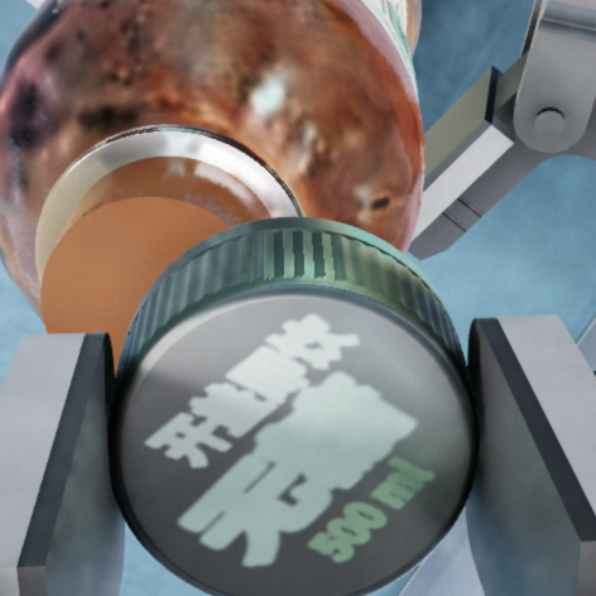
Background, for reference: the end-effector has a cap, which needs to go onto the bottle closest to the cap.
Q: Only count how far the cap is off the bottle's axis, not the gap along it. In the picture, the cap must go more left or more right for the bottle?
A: More left

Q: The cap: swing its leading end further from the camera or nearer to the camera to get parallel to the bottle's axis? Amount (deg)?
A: nearer, 2°

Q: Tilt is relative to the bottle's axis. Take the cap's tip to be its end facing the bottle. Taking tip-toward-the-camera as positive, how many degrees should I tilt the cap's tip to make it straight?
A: 2 degrees

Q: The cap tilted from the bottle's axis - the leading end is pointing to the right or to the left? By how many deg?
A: left, 3°

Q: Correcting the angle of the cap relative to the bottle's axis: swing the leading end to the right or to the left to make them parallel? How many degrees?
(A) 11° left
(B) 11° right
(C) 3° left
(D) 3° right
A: D

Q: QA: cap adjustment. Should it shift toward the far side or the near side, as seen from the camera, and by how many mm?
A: Far side, 6.2 mm

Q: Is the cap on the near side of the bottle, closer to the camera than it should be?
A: Yes
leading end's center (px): (291,375)
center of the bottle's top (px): (155,306)
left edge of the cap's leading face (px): (122,350)
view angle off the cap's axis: 25°
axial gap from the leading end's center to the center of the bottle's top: 24.1 mm
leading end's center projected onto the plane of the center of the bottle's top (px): (296,277)
